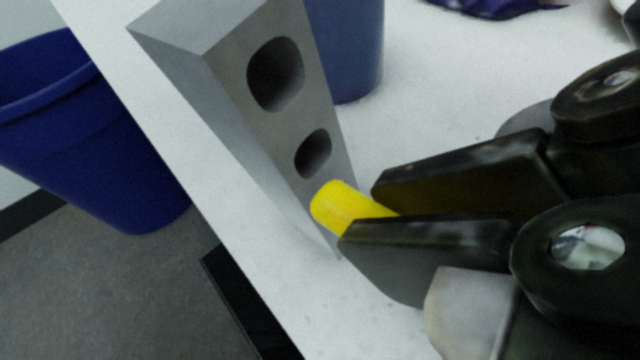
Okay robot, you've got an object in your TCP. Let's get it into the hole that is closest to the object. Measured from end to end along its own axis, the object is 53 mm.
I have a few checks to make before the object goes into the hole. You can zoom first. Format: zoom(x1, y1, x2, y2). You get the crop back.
zoom(220, 90, 380, 250)
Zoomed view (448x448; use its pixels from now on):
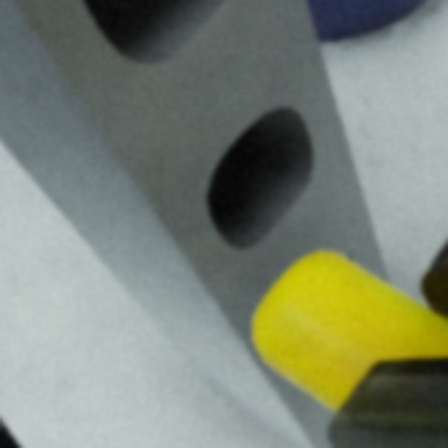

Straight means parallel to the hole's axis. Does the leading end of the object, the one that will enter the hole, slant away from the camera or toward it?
toward

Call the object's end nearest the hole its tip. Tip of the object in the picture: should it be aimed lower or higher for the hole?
lower

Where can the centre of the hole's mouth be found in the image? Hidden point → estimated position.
(263, 181)

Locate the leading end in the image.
(281, 295)

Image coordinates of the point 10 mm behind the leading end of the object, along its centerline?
(366, 350)

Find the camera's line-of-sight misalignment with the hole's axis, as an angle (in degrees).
56°

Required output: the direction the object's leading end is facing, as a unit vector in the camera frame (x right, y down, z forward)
[-0.79, -0.49, 0.36]

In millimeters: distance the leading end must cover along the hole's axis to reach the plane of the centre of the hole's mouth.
8.1 mm

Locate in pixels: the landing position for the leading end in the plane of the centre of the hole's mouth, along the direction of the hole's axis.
(222, 260)

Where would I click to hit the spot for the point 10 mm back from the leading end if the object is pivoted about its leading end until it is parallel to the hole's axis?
(363, 344)

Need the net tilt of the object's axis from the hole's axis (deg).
10°
